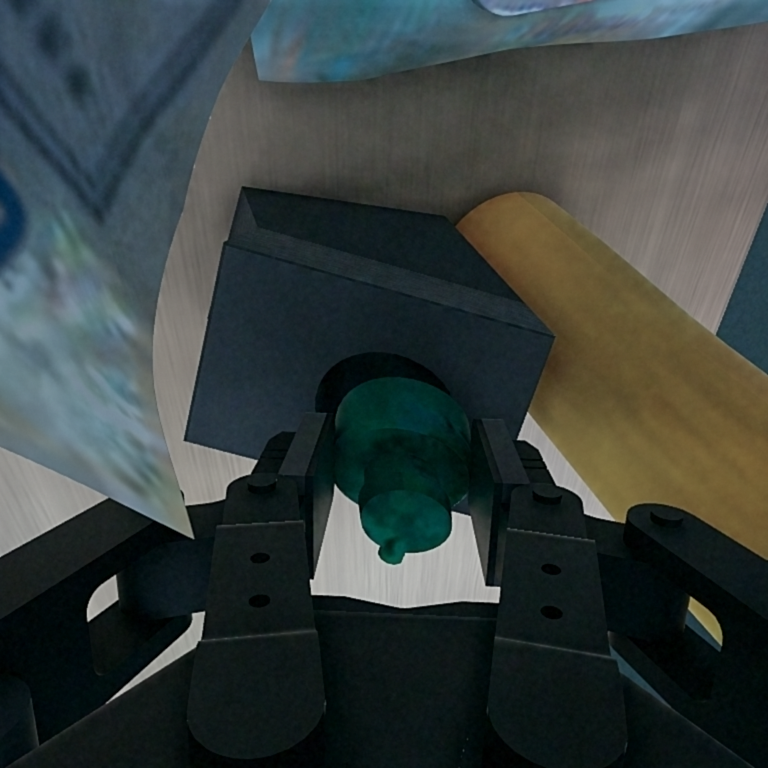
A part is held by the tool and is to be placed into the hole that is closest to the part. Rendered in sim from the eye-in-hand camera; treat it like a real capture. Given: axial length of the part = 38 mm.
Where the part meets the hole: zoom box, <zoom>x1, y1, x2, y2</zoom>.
<zoom>250, 280, 520, 550</zoom>
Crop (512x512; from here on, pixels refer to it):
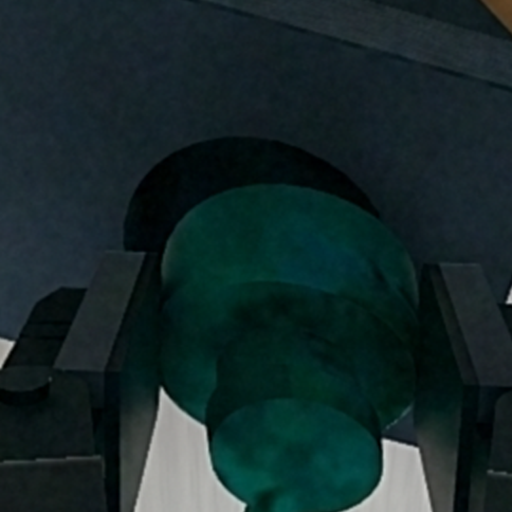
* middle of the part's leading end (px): (290, 277)
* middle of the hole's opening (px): (257, 248)
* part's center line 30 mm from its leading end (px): (294, 424)
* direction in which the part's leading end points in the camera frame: [0.01, -0.52, 0.86]
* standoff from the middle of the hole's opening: 6 mm
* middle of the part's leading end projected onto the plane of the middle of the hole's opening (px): (289, 262)
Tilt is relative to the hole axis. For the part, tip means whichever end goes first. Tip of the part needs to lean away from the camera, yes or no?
Yes
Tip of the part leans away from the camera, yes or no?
No
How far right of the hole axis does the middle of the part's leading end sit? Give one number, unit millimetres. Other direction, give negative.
5
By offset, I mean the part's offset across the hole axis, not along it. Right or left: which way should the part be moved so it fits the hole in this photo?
left
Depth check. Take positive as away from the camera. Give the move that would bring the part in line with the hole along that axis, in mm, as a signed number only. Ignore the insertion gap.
-2
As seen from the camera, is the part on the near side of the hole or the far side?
far
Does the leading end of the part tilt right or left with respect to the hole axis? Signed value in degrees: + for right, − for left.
-1
